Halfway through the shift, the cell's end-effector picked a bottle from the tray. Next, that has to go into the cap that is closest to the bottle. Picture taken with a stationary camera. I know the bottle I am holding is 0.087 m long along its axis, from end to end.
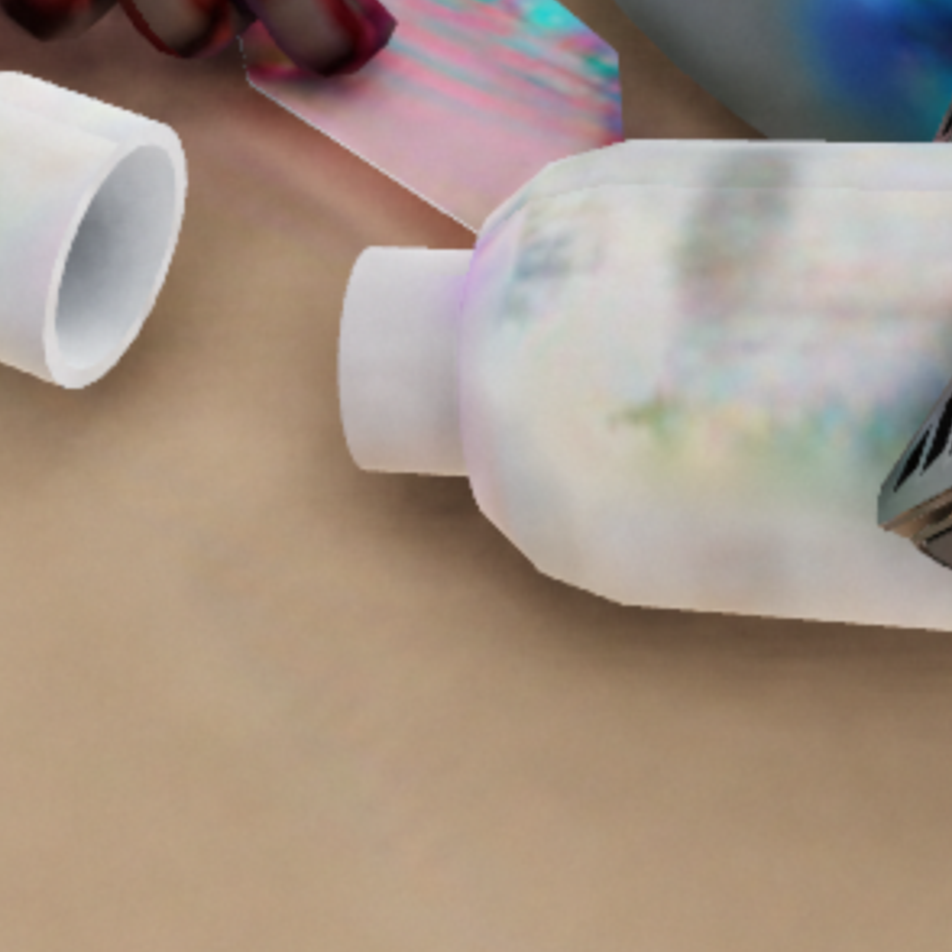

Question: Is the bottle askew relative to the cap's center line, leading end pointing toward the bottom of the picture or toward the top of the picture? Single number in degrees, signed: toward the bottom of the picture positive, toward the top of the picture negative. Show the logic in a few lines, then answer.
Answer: Leading end at (370, 358)
30 mm back along its center line: (813, 377)
If it were straight, that would be at (787, 519)
The difference has a component of 141.9 px toward the top of the picture
At about 15.32 px/mm, that's 141.9 / 15.32 = 9.3 mm
Its tail end leans asin(9.3 / 30) = 18° that way, so its leading end points toward the bottom of the picture
Answer: 18

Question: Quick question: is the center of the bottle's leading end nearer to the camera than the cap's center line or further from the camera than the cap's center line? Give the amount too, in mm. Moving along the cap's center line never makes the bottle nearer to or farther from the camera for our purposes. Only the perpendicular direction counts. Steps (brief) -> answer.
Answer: Leading end at (370, 358), cap at (117, 256)
Gap along the axis ≈ 17.5 mm
Pushed straight in, it lands at (153, 274)
Its miss has a component of 39.9 px further from the camera
Scale that way ≈ 5.3 px/mm
Offset = 39.9 / 5.3 = 7.5 mm
Answer: 7.5 mm further
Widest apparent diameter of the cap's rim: 236 px
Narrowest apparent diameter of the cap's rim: 91 px
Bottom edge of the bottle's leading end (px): (364, 469)
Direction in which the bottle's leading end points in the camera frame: [-0.92, 0.01, 0.40]
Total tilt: 18°
